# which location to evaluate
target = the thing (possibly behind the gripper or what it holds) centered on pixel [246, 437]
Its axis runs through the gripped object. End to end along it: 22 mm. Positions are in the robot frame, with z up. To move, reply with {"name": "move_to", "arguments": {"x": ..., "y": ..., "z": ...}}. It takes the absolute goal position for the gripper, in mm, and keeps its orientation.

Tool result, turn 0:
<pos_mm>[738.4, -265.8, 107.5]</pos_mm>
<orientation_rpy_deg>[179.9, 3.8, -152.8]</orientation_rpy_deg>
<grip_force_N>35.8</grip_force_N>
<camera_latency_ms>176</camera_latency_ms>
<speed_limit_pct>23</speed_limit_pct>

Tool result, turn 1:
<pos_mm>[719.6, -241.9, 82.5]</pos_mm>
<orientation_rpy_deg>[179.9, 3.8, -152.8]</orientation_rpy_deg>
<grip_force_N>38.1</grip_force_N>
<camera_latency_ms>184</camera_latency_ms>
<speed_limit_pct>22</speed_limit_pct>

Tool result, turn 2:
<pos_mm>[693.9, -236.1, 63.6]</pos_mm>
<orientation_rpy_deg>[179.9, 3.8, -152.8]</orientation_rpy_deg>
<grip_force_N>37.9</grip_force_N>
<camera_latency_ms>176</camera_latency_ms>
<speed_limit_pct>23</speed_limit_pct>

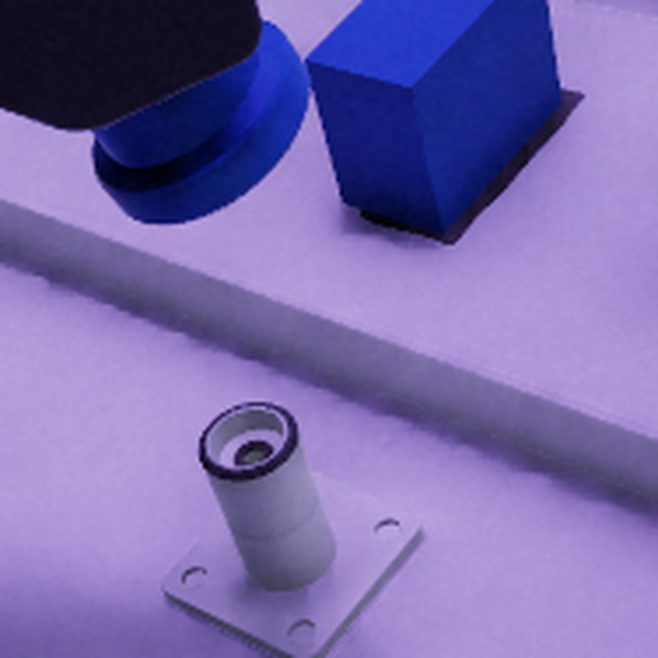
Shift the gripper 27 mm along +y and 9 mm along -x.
{"name": "move_to", "arguments": {"x": 684.9, "y": -209.1, "z": 63.6}}
